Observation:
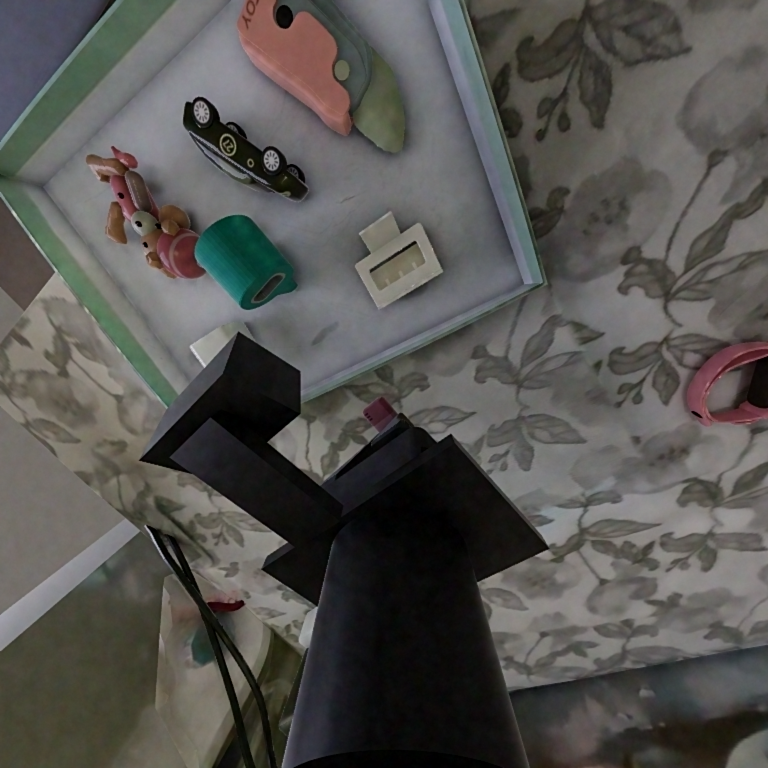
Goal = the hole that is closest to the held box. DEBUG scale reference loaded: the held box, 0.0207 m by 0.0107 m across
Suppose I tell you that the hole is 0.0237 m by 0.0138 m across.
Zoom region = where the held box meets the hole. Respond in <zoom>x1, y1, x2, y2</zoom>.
<zoom>240, 260, 450, 470</zoom>
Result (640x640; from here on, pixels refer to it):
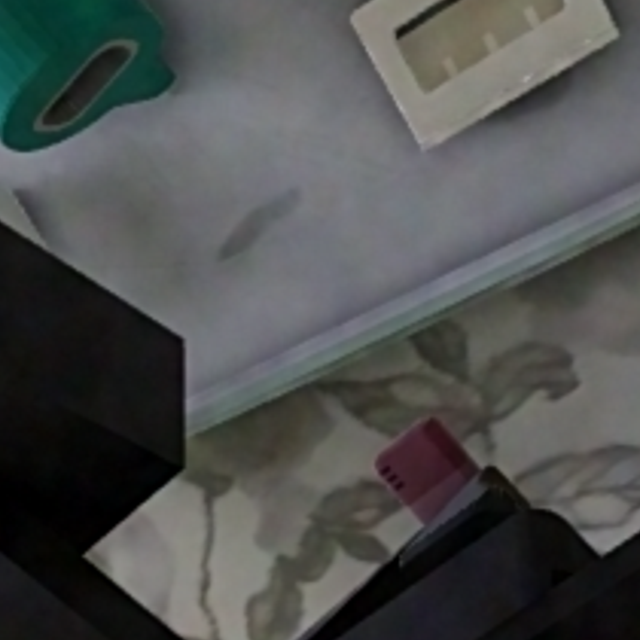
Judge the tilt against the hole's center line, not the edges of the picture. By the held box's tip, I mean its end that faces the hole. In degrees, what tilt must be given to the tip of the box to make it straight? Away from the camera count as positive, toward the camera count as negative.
-4°
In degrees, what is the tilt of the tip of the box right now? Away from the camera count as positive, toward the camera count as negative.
+4°
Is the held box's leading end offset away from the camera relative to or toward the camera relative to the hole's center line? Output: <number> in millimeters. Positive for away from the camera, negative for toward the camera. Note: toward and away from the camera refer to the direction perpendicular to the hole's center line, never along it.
+11.3
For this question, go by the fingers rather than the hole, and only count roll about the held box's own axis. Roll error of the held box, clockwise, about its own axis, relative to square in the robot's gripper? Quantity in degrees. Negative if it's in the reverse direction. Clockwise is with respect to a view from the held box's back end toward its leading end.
-1
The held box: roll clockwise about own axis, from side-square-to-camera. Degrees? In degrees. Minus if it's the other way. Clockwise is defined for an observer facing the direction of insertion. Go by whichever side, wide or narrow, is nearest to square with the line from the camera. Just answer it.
-22
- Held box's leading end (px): [399, 437]
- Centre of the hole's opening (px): [86, 86]
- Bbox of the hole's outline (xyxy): [41, 46, 130, 125]
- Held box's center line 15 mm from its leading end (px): [438, 481]
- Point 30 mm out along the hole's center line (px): [187, 198]
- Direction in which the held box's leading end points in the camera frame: [-0.65, -0.75, -0.11]
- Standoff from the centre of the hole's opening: 103.1 mm
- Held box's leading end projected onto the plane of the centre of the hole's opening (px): [98, 102]
